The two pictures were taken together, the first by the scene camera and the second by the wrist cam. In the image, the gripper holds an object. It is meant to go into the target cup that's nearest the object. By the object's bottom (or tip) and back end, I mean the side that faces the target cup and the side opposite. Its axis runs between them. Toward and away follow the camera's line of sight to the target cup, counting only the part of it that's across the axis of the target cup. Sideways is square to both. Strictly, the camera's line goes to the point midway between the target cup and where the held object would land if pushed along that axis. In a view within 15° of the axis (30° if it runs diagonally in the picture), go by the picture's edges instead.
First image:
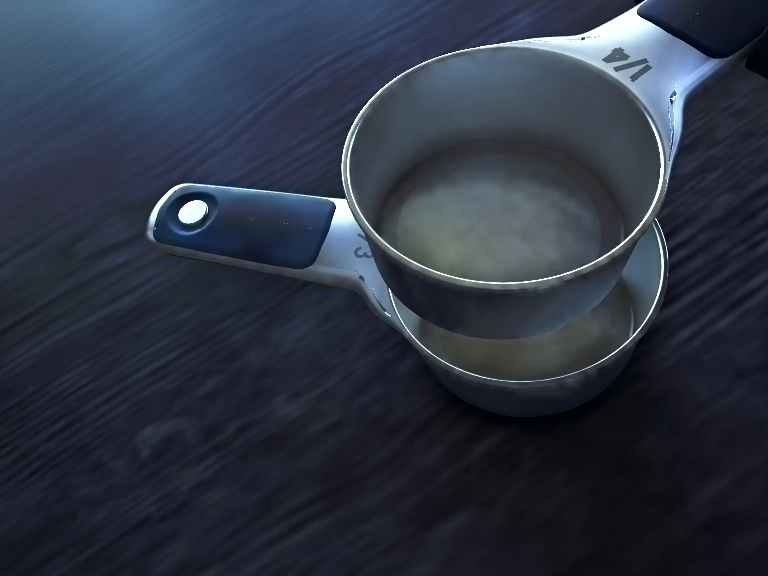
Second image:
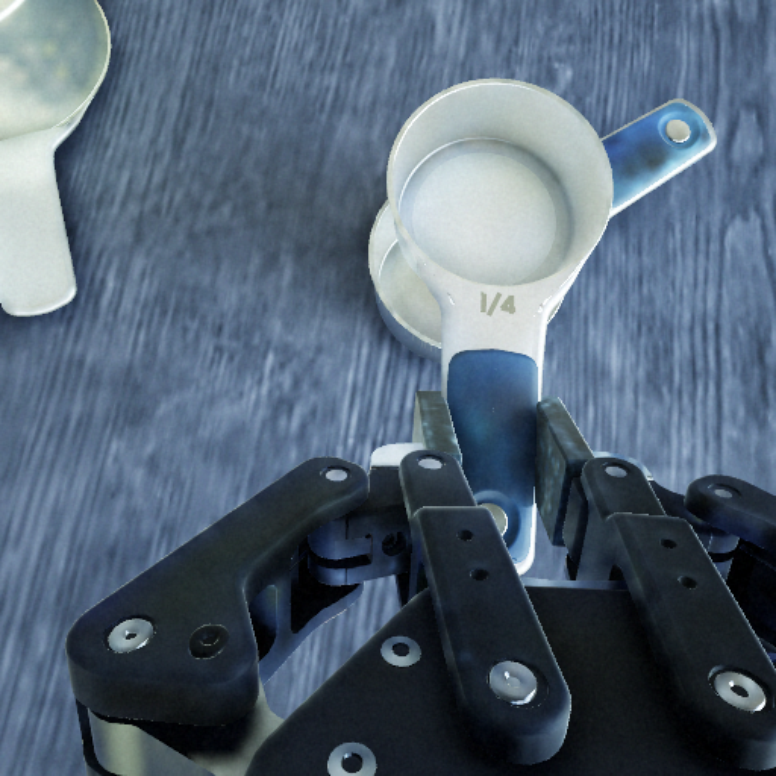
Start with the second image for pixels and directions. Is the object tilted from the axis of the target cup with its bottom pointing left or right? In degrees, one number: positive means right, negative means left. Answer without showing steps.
1
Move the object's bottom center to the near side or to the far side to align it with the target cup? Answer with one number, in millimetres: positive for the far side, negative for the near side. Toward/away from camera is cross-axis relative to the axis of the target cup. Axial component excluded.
-5
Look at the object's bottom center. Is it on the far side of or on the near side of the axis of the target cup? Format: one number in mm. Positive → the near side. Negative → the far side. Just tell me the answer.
-5
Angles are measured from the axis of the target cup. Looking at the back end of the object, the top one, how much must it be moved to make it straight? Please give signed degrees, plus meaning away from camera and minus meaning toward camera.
+5°
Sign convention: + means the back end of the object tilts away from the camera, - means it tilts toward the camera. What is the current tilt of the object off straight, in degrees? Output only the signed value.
-5
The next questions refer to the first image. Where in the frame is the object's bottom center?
(496, 231)
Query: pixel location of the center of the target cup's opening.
(519, 257)
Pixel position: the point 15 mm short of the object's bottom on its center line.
(498, 186)
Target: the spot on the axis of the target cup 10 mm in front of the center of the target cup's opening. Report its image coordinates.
(517, 232)
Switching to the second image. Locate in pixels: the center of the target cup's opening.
(470, 256)
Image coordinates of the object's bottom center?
(484, 220)
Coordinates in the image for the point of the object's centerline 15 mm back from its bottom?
(493, 198)
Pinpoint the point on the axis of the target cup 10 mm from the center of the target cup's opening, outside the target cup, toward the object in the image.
(477, 242)
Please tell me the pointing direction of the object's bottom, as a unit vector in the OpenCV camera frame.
[-0.03, 0.16, 0.99]
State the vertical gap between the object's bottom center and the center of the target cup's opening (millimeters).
15
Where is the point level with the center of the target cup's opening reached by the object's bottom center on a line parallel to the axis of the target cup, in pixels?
(473, 242)
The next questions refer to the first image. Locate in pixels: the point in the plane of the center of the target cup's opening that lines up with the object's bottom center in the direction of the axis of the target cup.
(500, 267)
